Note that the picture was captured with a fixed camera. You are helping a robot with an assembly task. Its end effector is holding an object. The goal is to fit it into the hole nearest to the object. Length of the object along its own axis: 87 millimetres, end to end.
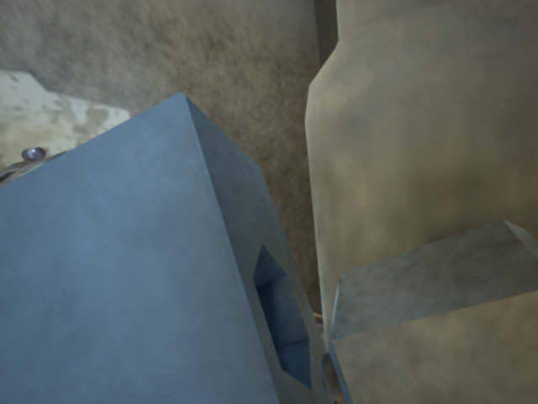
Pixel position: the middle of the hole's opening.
(285, 311)
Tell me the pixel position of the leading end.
(327, 376)
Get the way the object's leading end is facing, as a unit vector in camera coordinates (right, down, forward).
[-0.81, 0.40, 0.43]
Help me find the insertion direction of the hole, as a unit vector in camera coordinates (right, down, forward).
[-0.90, 0.38, 0.19]
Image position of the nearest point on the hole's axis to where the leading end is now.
(313, 302)
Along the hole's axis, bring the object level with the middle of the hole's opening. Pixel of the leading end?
(291, 386)
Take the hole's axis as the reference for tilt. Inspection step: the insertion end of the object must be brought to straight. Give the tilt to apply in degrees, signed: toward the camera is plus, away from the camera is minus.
14°
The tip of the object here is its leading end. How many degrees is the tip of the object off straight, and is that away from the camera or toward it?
14°, away from the camera
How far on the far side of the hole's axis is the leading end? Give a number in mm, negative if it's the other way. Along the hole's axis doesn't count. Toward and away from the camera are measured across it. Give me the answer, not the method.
-11.3
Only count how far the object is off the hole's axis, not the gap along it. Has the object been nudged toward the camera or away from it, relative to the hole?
Toward it
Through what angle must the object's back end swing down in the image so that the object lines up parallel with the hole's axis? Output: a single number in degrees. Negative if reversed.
-3
